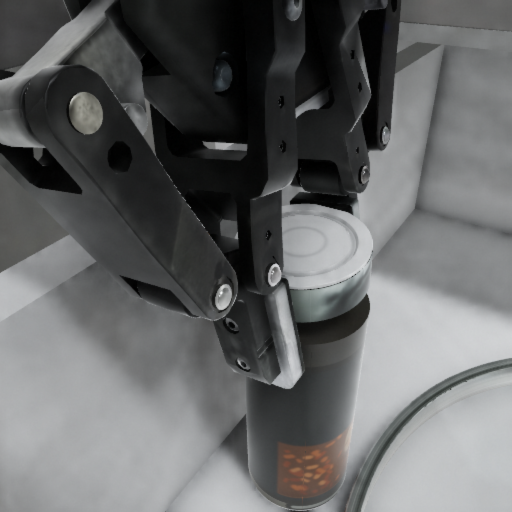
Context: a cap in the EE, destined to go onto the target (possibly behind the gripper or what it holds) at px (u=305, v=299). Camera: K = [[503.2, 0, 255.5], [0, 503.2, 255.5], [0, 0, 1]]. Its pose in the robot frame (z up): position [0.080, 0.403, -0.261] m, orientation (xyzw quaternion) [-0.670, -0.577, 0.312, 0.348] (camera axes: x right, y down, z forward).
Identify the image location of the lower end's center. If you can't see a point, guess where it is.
[302, 274]

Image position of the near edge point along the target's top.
[303, 344]

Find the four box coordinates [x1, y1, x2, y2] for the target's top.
[241, 262, 369, 344]

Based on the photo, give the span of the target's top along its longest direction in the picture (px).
129 px

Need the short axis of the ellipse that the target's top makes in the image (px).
81 px

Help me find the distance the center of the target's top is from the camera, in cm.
16.0 cm

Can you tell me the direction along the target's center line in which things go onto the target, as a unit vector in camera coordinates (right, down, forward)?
[0.02, 0.83, 0.56]

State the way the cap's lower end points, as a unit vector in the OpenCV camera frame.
[0.08, 0.79, 0.61]

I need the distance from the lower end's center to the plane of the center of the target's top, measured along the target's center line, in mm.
9.3 mm

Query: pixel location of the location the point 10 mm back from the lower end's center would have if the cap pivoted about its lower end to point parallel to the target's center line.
[304, 247]

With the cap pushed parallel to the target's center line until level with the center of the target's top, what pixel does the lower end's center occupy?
[301, 298]

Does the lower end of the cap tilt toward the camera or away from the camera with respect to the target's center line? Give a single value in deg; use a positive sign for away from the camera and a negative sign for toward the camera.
4

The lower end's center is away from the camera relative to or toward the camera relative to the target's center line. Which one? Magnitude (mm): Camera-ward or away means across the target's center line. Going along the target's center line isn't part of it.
Away, 0.2 mm

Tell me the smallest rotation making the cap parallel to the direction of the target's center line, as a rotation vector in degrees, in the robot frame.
[-4, -3, 0]

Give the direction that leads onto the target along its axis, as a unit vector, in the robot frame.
[0.00, 0.00, -1.00]
